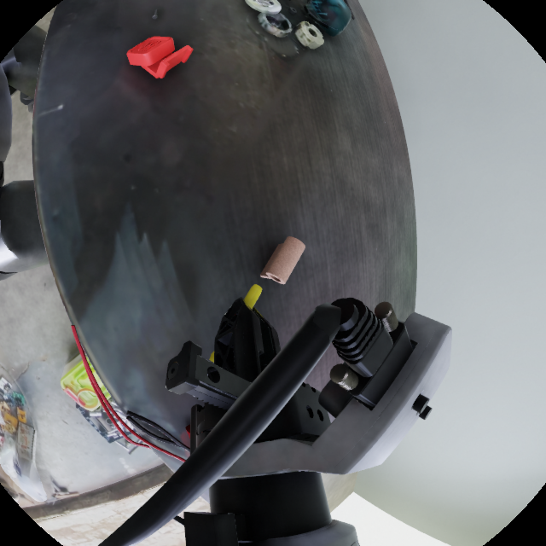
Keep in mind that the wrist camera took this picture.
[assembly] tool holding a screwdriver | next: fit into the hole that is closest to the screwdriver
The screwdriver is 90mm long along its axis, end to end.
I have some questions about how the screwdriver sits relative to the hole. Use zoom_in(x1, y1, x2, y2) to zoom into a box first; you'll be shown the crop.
zoom_in(230, 220, 330, 320)
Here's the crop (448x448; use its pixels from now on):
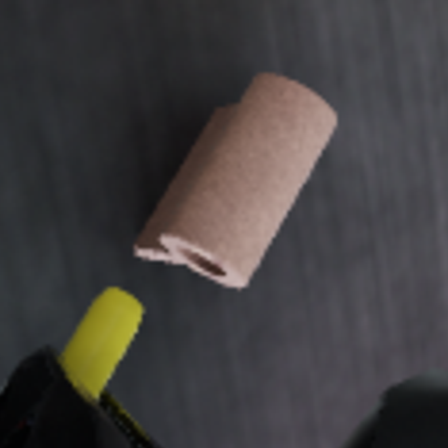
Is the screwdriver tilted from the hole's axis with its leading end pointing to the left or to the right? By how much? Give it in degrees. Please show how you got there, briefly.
Leading end at [125, 299]
10 mm back along its center line: [94, 351]
If it were straight, that would be at [93, 352]
The difference has a component of 0.1 px to the right
At about 6.29 px/mm, that's 0.1 / 6.29 = 0.0 mm
Its rear end leans asin(0.0 / 10) = 0° that way
So: 0°
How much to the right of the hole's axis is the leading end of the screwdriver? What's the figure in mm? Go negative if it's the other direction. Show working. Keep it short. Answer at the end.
Leading end at [125, 299], hole at [201, 262]
Gap along the axis ≈ 12.5 mm
Pushed straight in, it lands at [163, 234]
Its miss has a component of 46.6 px to the left
Scale that way ≈ 6.06 px/mm
Offset = 46.6 / 6.06 = 7.7 mm
So: -7.7
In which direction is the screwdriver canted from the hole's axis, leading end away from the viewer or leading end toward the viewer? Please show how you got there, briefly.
If it were straight, the screwdriver would be seen about 82° from end-on
It's seen about 72° from end-on
Its rear end leans 82 - 72 = 10° toward the viewer, so its leading end points away from the viewer
So: Away
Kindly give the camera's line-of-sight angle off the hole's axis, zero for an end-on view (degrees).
78
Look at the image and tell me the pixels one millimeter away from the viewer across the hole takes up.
1.3
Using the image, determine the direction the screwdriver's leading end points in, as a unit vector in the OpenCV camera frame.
[0.47, -0.80, 0.38]
